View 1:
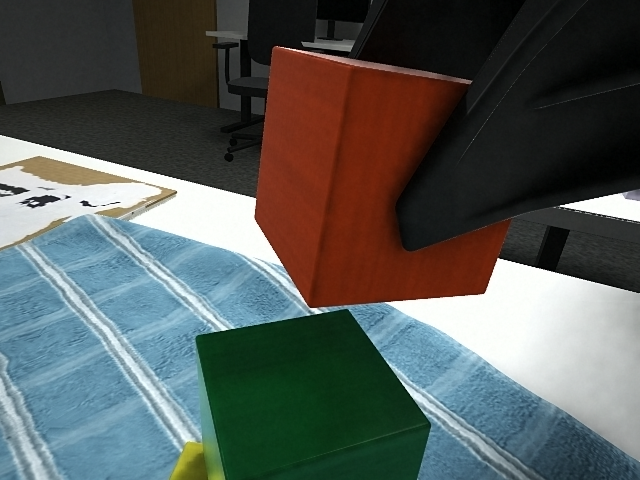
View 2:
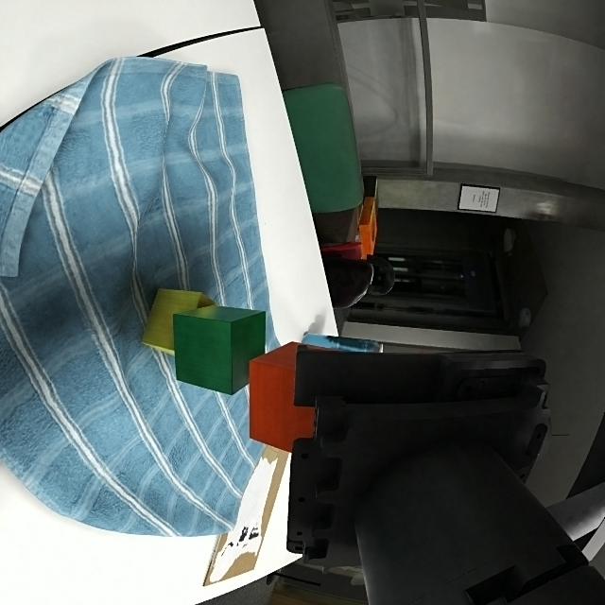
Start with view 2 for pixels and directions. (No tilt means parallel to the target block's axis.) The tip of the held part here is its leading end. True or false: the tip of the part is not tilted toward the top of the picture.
False

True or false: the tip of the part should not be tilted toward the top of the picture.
True

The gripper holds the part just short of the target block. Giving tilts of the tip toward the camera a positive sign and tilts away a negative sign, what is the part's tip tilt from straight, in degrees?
-5.0°

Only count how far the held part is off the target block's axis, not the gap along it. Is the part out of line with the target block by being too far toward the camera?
Yes

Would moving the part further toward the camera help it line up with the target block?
No

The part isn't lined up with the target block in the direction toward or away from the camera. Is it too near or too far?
Too near

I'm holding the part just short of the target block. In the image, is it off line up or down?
down

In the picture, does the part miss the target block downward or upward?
It misses downward in the picture.

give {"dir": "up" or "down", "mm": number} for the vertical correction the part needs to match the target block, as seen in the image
{"dir": "up", "mm": 21.6}
